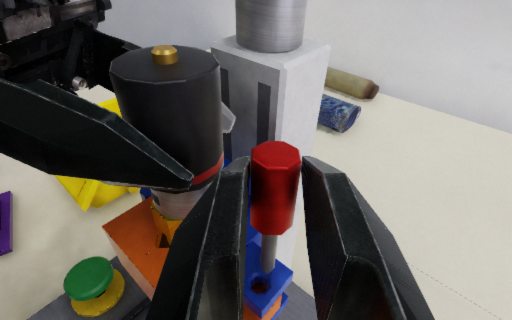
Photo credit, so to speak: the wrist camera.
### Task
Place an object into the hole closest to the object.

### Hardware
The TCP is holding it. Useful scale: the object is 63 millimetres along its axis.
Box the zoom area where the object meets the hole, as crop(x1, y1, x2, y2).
crop(210, 210, 320, 320)
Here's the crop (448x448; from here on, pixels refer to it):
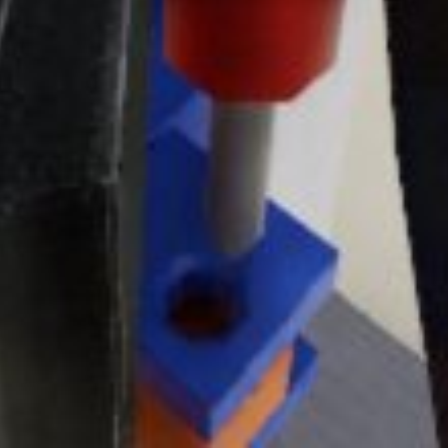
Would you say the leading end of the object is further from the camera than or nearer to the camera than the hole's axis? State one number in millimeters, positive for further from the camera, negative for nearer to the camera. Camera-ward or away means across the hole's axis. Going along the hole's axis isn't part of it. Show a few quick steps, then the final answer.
Bottom at [231, 251], hole at [201, 298]
Gap along the axis ≈ 1.2 mm
Pushed straight in, it lands at [230, 256]
Its miss has a component of 44.4 px further from the camera
Scale that way ≈ 9.06 px/mm
Offset = 44.4 / 9.06 = 4.9 mm
Answer: 4.9
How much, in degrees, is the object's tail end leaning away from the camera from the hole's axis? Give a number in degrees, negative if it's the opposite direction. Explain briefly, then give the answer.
If it were straight, the object would be seen about 29° from end-on
It's seen about 32° from end-on
Its tail end leans 32 - 29 = 3° further from the camera, so its bottom points nearer to the camera
Answer: 3
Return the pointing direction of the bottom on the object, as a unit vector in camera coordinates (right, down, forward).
[-0.02, 0.80, 0.59]
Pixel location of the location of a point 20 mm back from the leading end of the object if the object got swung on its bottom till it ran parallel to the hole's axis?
[240, 141]
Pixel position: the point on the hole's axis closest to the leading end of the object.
[202, 293]
